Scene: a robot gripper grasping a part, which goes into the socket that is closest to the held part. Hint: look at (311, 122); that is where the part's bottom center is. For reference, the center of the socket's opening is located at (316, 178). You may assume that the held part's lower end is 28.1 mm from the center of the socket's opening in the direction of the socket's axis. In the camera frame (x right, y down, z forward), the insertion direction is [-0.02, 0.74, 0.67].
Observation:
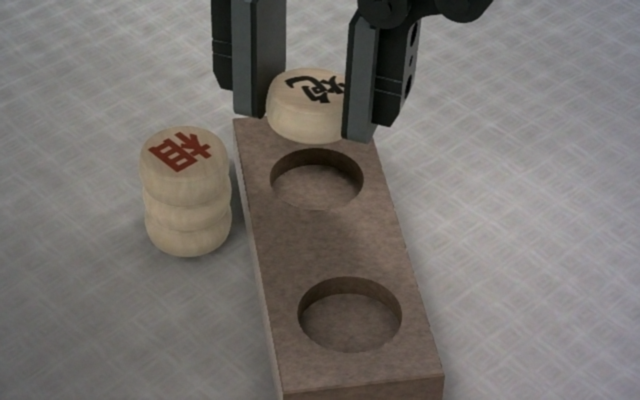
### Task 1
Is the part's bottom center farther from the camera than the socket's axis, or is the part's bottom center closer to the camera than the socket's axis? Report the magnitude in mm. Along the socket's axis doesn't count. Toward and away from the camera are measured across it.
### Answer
10 mm closer
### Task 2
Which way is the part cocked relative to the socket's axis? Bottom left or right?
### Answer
Left
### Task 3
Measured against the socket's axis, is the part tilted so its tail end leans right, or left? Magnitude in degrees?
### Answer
3° right
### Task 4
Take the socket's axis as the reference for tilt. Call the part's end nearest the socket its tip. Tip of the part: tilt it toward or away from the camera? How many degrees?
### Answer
Away, 7°
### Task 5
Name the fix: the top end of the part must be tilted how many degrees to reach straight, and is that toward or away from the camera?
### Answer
7 degrees toward the camera
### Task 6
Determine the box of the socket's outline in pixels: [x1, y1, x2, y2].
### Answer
[269, 148, 363, 209]
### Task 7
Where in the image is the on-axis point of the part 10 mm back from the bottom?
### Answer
(313, 90)
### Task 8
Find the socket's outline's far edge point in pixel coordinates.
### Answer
(317, 148)
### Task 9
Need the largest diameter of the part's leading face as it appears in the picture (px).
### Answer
89
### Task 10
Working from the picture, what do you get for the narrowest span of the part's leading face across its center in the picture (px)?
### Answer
46
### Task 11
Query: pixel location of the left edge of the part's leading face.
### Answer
(266, 119)
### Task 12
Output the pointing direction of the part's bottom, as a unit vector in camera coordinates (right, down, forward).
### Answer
[-0.07, 0.82, 0.56]
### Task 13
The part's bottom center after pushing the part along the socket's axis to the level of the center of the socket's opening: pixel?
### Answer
(309, 201)
